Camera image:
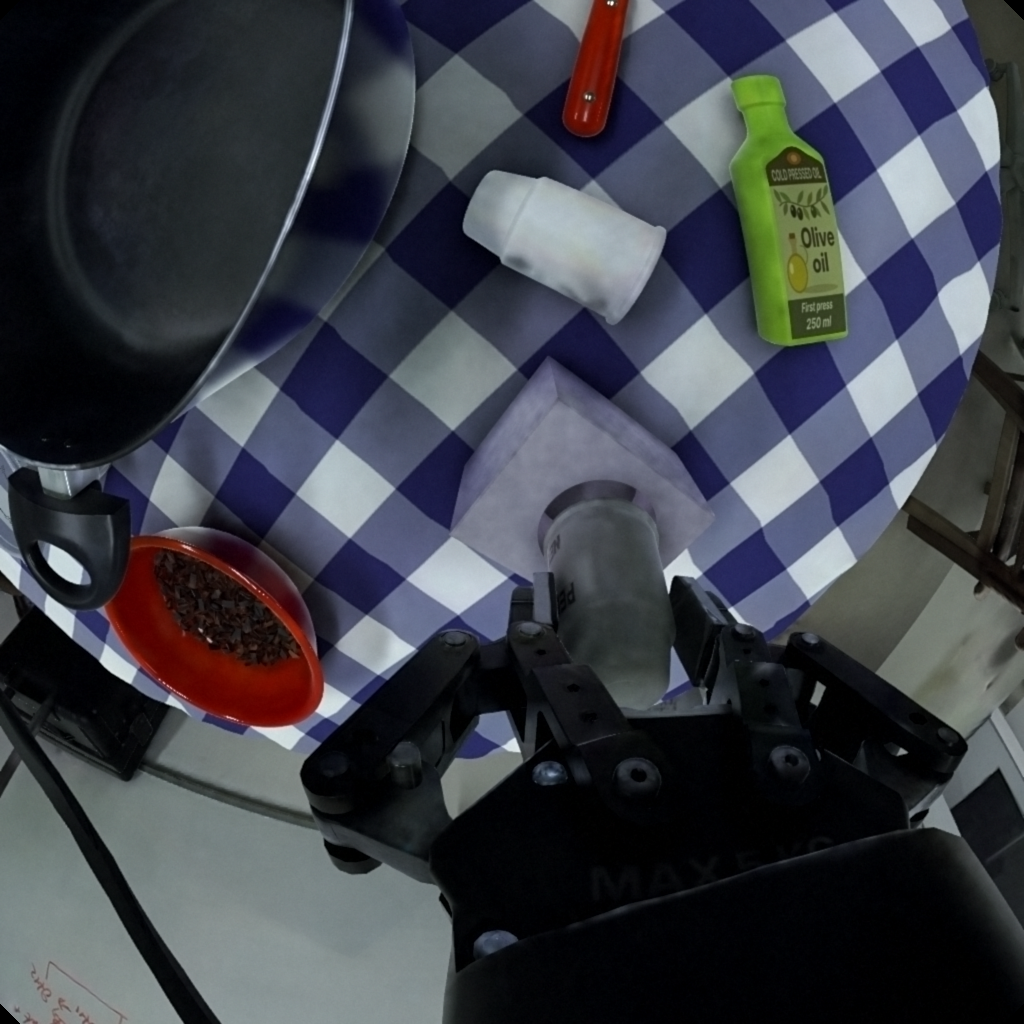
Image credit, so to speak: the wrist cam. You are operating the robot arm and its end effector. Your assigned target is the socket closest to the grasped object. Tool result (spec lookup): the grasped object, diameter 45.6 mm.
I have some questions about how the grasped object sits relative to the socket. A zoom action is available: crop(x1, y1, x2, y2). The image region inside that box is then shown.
crop(400, 380, 740, 720)
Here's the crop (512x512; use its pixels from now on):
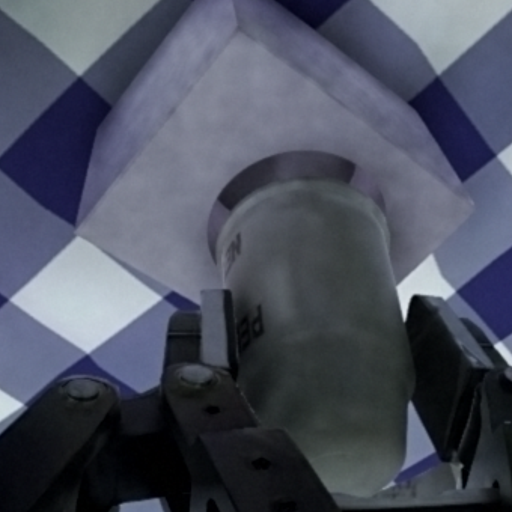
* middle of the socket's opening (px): (298, 231)
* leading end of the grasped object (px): (303, 248)
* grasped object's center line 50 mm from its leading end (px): (324, 394)
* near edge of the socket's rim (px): (279, 153)
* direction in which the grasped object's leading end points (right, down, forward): [0.05, -0.56, 0.82]
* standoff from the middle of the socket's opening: 2 mm
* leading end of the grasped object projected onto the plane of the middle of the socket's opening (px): (302, 244)
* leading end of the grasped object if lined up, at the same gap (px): (299, 235)
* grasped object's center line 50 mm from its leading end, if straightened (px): (333, 386)

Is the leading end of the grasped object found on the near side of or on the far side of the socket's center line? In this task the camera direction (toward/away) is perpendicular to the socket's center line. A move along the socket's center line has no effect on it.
far side

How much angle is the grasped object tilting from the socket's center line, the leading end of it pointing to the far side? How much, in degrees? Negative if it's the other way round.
-2

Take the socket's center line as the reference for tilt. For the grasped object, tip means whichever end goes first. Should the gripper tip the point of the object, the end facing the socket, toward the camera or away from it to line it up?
Away from it

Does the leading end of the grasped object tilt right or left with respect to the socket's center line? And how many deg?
right, 3 deg

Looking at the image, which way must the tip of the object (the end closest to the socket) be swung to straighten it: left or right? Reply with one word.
left
